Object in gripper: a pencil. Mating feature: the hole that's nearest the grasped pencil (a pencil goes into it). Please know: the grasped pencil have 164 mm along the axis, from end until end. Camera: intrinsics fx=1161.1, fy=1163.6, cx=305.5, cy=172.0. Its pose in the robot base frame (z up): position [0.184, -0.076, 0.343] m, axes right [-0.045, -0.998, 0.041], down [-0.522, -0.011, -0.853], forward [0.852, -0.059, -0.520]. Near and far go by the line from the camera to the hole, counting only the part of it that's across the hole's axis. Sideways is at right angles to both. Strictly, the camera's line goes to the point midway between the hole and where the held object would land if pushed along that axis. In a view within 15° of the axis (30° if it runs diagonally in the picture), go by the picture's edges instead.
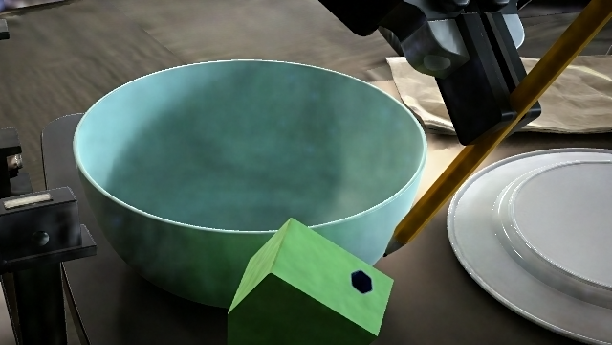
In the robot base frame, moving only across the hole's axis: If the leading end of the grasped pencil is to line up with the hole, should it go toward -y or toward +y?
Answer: -y
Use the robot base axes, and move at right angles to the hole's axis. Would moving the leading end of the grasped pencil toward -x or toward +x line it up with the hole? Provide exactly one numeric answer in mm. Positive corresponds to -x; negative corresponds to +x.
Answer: -5.3
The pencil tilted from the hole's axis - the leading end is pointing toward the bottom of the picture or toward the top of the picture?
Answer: down
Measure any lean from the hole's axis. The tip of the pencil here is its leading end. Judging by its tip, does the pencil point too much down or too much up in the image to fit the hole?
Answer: down
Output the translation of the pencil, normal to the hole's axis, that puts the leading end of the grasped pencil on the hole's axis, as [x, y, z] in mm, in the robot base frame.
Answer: [5.3, -6.0, -0.9]
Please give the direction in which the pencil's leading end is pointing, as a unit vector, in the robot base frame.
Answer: [0.30, 0.38, -0.88]
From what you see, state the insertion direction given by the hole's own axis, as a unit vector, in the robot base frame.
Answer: [0.35, 0.43, -0.83]
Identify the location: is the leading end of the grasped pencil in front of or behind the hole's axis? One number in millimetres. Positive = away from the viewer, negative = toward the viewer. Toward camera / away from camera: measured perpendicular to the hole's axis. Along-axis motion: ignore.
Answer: -7.9
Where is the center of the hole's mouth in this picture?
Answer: [361, 282]
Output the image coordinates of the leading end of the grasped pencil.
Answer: [383, 256]
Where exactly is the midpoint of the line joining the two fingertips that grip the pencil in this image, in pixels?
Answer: [501, 131]
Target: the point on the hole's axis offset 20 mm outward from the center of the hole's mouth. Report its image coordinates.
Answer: [389, 257]
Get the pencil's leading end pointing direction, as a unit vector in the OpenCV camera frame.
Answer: [-0.43, 0.59, 0.69]
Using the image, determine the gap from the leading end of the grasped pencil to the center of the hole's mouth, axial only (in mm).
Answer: 26.1 mm
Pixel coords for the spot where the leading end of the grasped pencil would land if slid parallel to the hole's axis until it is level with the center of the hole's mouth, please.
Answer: [347, 288]
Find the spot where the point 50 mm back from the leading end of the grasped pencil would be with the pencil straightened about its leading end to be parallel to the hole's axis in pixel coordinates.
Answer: [463, 187]
